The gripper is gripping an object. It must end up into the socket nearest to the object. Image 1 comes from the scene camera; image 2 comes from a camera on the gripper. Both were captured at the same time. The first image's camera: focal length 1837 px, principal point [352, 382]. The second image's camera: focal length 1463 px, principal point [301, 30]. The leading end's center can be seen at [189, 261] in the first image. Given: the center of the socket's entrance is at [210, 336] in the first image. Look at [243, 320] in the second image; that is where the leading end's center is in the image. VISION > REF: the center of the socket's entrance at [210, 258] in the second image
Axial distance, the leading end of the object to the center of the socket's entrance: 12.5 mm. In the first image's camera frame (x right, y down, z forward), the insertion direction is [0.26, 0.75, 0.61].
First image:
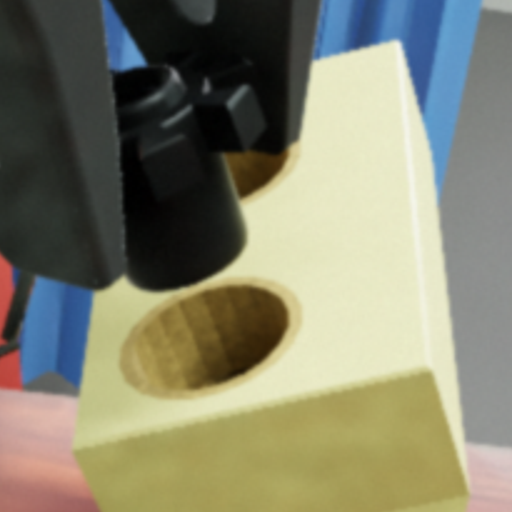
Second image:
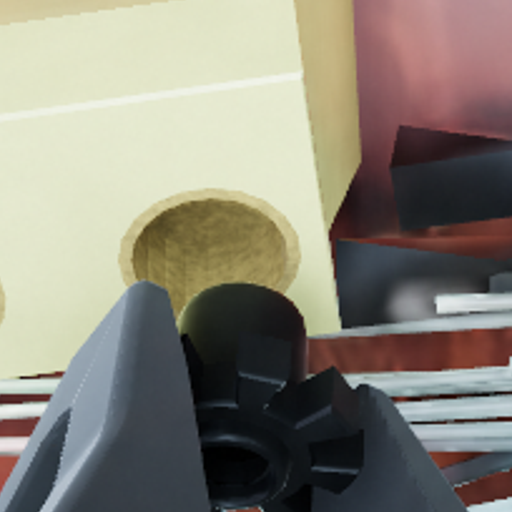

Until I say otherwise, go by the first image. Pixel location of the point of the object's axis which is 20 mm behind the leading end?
[120, 89]
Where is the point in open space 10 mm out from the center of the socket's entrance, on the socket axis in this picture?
[182, 264]
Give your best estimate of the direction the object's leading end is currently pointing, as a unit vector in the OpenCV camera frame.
[0.30, 0.81, 0.50]
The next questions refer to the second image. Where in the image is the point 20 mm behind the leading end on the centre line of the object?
[227, 476]
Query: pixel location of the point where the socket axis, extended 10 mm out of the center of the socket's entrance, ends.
[212, 320]
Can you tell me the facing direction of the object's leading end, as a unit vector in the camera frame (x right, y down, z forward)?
[0.05, -0.60, 0.80]
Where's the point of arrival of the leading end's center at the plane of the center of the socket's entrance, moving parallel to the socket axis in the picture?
[238, 242]
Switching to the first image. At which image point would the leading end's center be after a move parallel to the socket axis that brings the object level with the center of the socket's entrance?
[225, 352]
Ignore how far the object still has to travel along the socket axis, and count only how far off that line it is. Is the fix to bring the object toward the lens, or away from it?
Away from the lens, 4.0 mm.
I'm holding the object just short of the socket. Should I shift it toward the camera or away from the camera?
I should shift it away from the camera.
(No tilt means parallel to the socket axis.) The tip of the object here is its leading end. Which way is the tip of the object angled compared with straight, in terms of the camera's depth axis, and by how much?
Toward the camera, 8°
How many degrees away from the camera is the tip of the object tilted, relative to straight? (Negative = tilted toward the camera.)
-8°
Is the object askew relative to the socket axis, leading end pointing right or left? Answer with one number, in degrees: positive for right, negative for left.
0
